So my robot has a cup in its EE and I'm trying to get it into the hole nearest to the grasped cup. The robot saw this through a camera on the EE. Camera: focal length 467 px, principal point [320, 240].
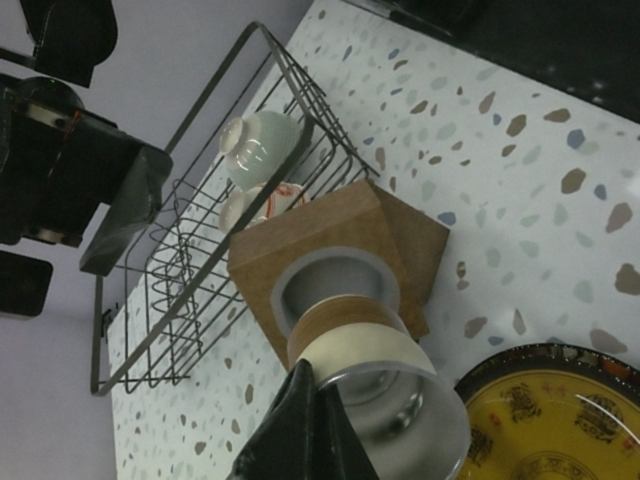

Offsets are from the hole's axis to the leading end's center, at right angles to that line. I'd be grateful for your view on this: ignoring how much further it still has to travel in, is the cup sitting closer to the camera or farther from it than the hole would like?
farther
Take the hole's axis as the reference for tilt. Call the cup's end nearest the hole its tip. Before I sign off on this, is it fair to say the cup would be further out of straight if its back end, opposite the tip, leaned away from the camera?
No
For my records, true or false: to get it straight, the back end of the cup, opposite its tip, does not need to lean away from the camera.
False
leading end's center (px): [345, 344]
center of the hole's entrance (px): [335, 305]
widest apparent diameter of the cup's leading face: 110 px
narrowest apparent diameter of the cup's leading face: 97 px
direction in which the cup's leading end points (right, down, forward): [-0.10, -0.29, 0.95]
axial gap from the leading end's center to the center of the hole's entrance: 30.9 mm
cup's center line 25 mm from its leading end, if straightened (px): [353, 373]
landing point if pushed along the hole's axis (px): [337, 314]
